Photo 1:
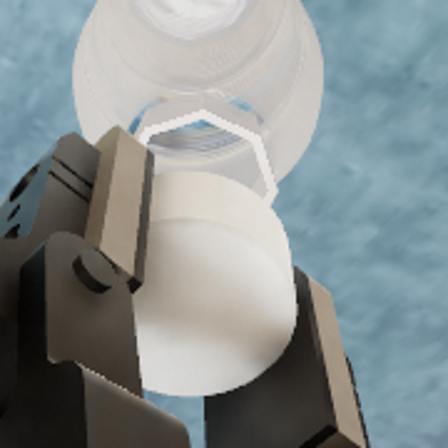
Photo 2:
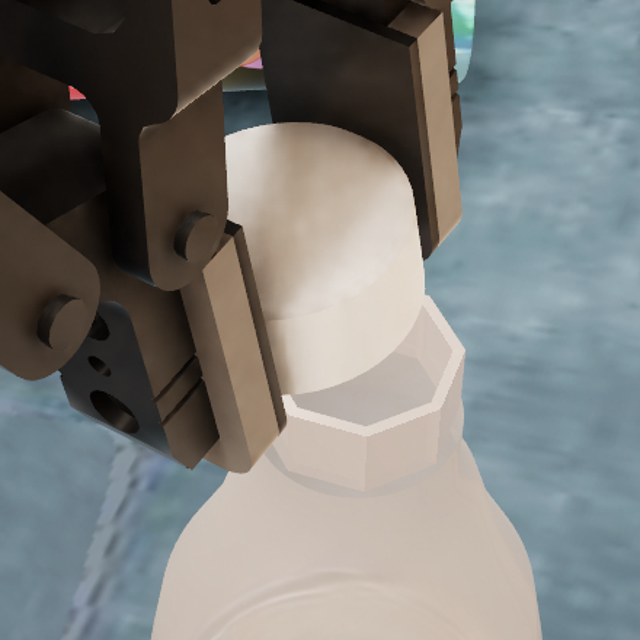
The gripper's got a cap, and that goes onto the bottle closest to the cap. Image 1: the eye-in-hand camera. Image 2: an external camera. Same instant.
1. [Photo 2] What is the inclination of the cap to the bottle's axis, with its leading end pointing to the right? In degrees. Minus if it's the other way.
8
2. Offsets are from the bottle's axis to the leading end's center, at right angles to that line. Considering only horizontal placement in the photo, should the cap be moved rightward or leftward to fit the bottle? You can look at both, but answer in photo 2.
It should be moved rightward.
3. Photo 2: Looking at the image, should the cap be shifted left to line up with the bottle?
No
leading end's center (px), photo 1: (187,259)
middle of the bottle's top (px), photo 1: (197,186)
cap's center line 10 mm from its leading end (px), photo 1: (186,298)
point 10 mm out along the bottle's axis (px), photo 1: (197,210)
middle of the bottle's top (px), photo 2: (360,353)
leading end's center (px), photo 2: (295,292)
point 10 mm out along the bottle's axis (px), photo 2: (363,299)
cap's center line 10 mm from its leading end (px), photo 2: (283,235)
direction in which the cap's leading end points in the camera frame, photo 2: [0.01, 0.70, 0.72]
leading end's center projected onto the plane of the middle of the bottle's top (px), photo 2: (294,349)
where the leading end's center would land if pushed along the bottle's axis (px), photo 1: (187,231)
